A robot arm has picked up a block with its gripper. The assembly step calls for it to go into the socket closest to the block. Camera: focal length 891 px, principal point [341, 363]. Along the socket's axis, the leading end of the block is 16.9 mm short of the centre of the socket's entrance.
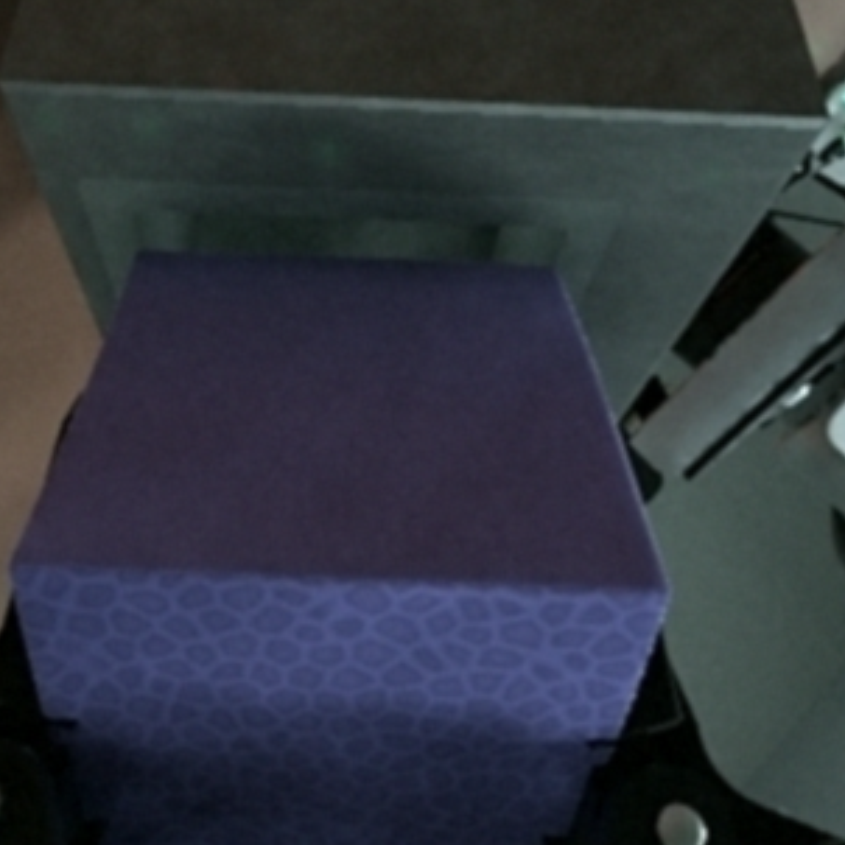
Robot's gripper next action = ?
Swing the block's back end 26° further from the camera, pivoting on its leading end. Then guide it straight in.
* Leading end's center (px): [339, 421]
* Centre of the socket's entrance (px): [343, 333]
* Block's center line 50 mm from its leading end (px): [333, 689]
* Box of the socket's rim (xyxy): [127, 208, 570, 419]
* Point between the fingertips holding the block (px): [342, 416]
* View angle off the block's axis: 39°
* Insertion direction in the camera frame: [0.03, -0.88, 0.48]
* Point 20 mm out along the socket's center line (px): [339, 439]
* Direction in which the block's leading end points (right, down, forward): [0.01, -0.57, 0.82]
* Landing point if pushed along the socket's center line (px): [342, 332]
